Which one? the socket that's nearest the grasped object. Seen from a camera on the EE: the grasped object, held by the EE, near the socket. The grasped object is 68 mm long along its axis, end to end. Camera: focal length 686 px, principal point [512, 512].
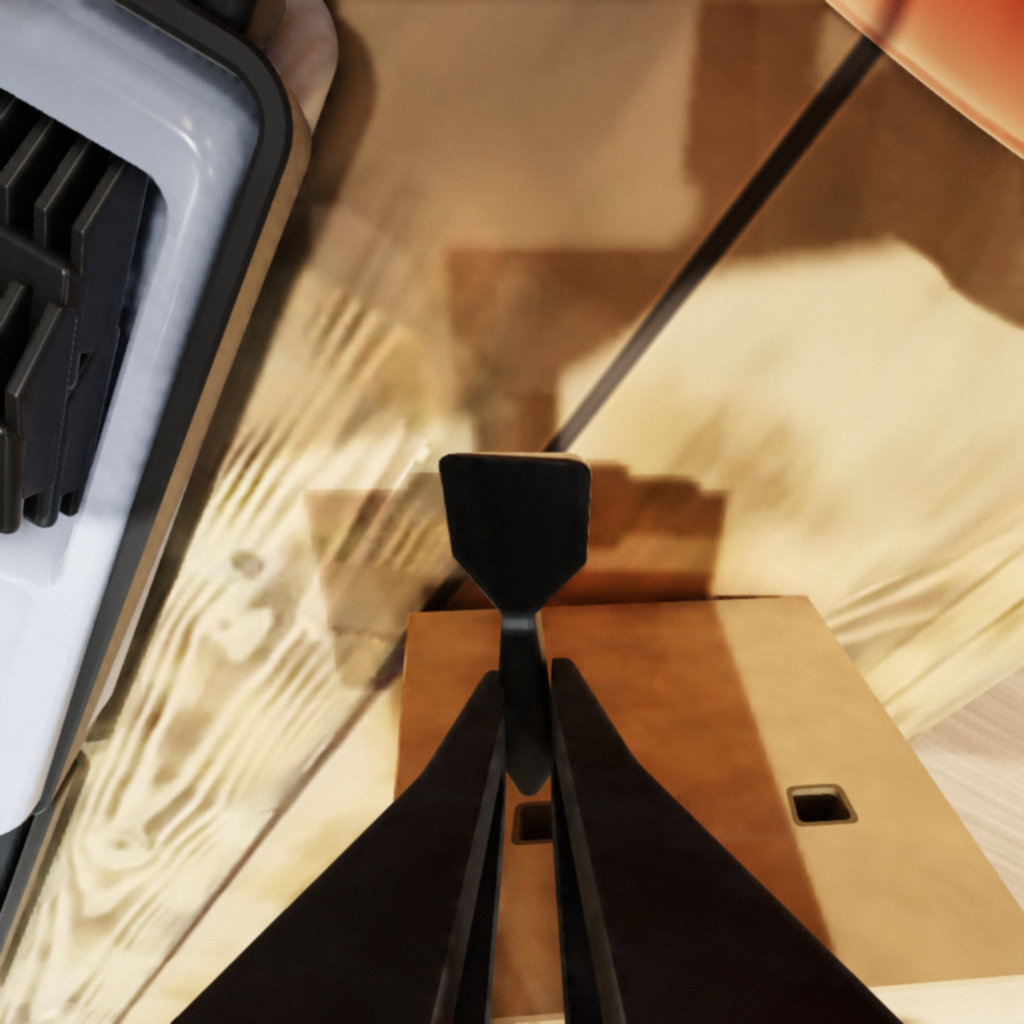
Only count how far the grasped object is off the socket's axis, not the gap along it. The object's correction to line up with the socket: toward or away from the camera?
Away
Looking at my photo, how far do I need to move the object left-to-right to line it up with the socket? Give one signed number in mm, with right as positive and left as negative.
+2.6 mm
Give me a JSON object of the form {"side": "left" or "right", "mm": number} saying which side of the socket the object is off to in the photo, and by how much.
{"side": "left", "mm": 2.6}
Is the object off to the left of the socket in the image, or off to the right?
It's off to the left.
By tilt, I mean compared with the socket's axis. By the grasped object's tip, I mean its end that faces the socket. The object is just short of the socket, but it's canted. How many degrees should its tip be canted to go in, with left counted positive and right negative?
+3°
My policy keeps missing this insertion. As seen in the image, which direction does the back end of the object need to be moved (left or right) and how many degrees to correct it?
Right, 3 degrees
